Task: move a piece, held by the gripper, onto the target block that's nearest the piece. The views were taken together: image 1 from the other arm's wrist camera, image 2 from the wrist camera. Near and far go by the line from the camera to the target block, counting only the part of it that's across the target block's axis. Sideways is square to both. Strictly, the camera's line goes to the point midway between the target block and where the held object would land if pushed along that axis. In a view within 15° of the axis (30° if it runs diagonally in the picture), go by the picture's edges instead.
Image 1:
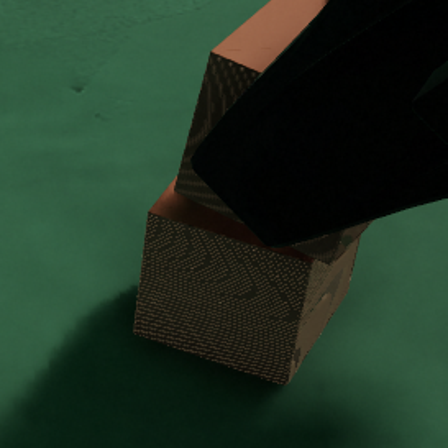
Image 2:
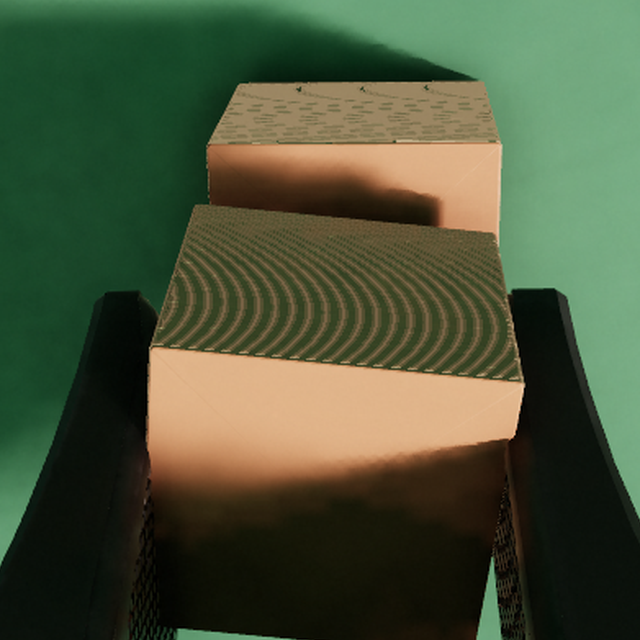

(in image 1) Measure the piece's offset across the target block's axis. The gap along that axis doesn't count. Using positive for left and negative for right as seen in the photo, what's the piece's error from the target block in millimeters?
-5.0 mm
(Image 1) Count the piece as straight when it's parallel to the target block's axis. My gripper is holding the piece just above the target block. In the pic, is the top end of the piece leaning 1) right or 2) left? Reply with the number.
1
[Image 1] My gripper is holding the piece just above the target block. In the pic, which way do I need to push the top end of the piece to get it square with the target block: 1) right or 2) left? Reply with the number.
2
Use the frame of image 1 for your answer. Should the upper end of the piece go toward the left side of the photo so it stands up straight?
Yes
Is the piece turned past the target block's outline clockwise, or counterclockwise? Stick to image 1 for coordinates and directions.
clockwise
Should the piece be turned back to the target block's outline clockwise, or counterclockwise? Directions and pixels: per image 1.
counterclockwise
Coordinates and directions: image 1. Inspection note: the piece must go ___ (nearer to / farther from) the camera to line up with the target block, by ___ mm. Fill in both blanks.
Farther from, 3.8 mm
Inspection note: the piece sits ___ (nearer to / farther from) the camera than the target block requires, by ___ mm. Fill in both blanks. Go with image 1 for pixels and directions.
Nearer to, 3.8 mm
